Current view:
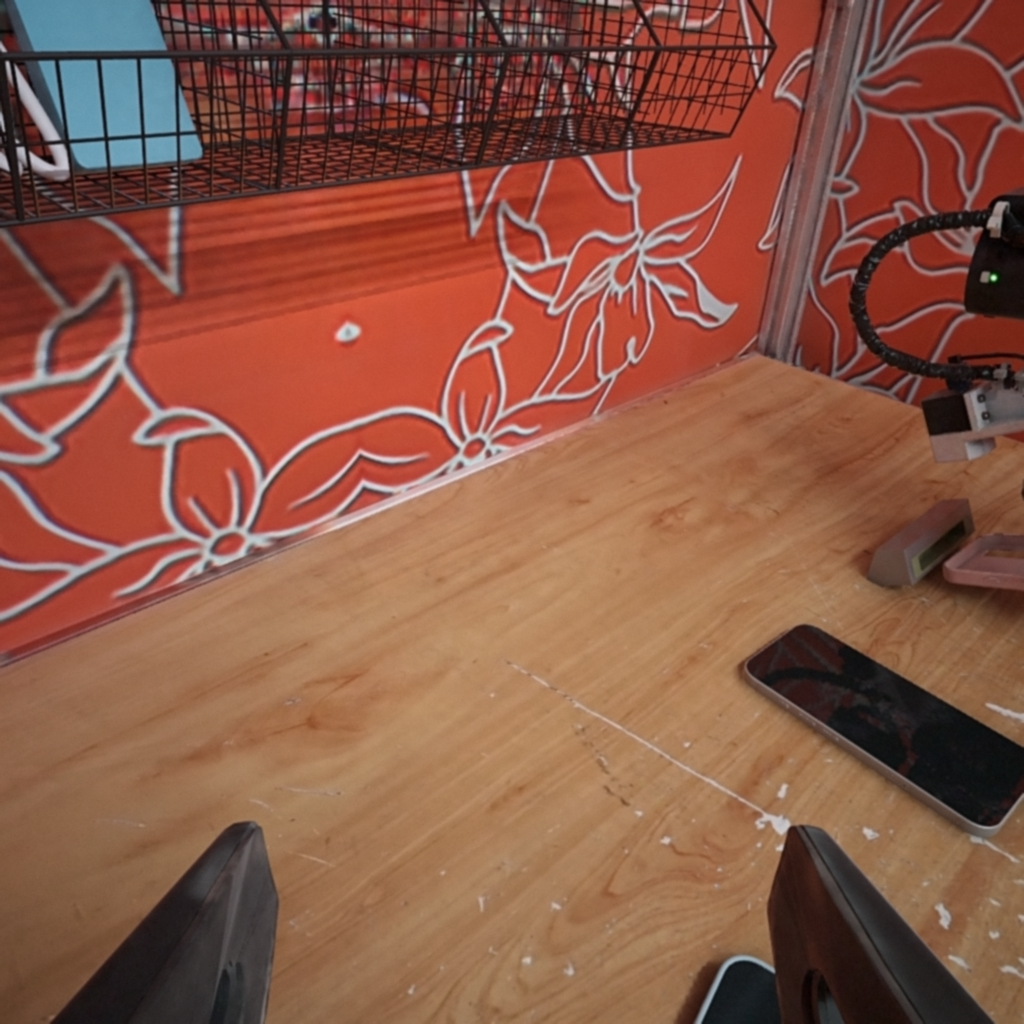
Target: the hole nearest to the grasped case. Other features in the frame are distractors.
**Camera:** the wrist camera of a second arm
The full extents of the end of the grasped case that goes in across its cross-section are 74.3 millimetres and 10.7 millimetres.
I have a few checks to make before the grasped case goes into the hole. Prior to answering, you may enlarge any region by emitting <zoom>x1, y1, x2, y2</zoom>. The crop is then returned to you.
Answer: <zoom>874, 480, 1024, 630</zoom>
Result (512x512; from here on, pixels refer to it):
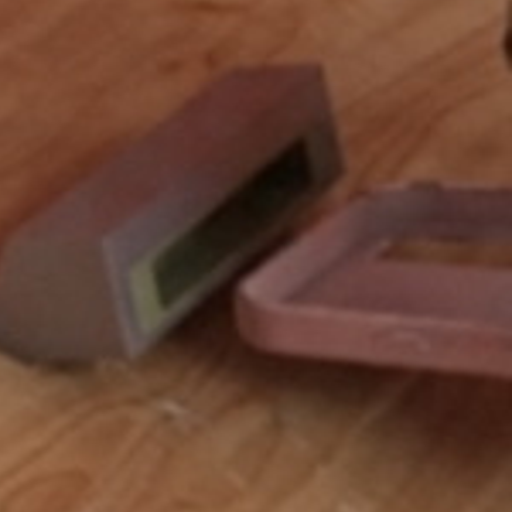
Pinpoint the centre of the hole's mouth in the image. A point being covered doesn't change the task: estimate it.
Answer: [235, 220]
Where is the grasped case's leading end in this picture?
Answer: [295, 259]
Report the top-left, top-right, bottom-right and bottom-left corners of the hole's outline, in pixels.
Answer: [149, 261], [303, 133], [314, 183], [162, 314]
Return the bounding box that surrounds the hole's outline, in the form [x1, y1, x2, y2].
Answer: [149, 133, 314, 314]
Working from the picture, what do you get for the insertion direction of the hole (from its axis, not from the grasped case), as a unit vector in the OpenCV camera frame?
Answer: [-0.60, 0.05, 0.80]
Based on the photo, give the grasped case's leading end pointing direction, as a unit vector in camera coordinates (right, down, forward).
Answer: [-0.61, -0.04, 0.79]
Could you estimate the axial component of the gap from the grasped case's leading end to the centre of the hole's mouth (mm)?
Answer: 9 mm
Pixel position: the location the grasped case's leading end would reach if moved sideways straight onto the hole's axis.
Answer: [282, 219]
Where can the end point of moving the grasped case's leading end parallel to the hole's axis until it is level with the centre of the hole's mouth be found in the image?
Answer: [249, 260]
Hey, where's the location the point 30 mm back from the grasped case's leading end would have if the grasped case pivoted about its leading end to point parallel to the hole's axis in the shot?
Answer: [454, 258]
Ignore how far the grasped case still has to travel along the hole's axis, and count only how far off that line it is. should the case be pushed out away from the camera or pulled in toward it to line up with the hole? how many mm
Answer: pulled in toward the camera, 5 mm
